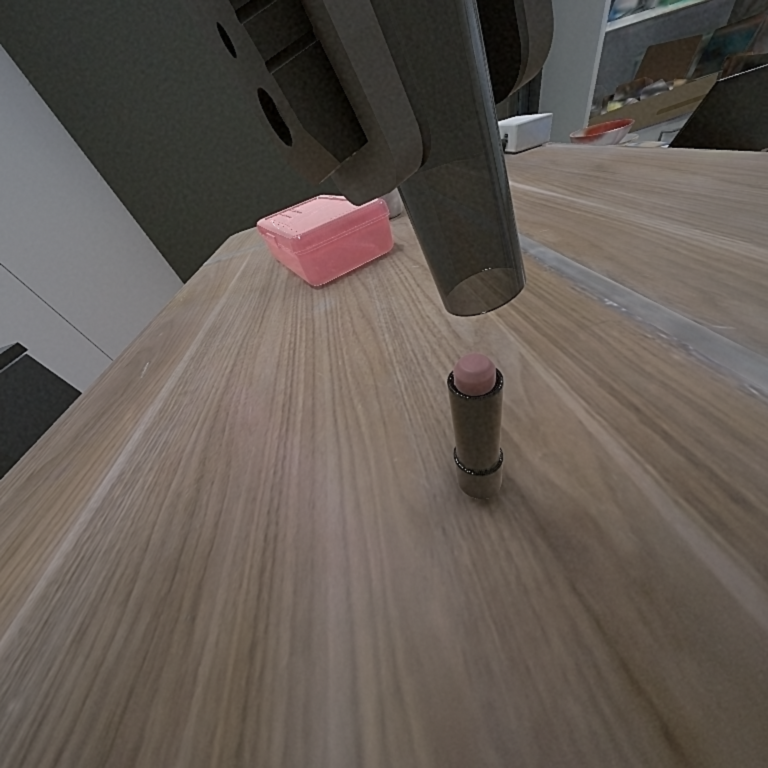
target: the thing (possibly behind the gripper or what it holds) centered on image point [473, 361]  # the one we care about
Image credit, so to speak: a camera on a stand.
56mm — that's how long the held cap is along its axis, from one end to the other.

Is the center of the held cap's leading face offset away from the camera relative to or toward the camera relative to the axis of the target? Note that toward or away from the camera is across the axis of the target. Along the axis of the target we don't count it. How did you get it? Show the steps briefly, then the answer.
Leading end at (482, 291), target at (473, 361)
Gap along the axis ≈ 19.8 mm
Pushed straight on, it lands at (483, 355)
Its miss has a component of 5.6 px away from the camera
Scale that way ≈ 2.33 px/mm
Offset = 5.6 / 2.33 = 2.4 mm
Answer: Away

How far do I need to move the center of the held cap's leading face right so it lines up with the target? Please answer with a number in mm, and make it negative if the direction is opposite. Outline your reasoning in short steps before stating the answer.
Leading end at (482, 291), target at (473, 361)
Gap along the axis ≈ 19.8 mm
Pushed straight on, it lands at (483, 355)
Its miss has a component of 9.7 px right
Scale that way ≈ 3.76 px/mm
Offset = 9.7 / 3.76 = 2.6 mm
Answer: -2.6

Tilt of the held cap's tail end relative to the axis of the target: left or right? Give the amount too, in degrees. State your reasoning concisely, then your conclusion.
Leading end at (482, 291)
30 mm back along its center line: (438, 142)
If it were straight, that would be at (480, 122)
The difference has a component of 43.4 px left
At about 6.44 px/mm, that's 43.4 / 6.44 = 6.7 mm
Its tail end leans asin(6.7 / 30) = 13° that way, so its leading end points right
Answer: Left, 13°

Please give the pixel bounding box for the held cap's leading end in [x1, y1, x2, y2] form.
[444, 267, 526, 317]

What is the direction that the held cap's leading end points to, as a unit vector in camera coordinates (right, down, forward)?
[0.46, 0.64, 0.61]

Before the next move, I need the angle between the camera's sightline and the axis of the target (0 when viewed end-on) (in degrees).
49°
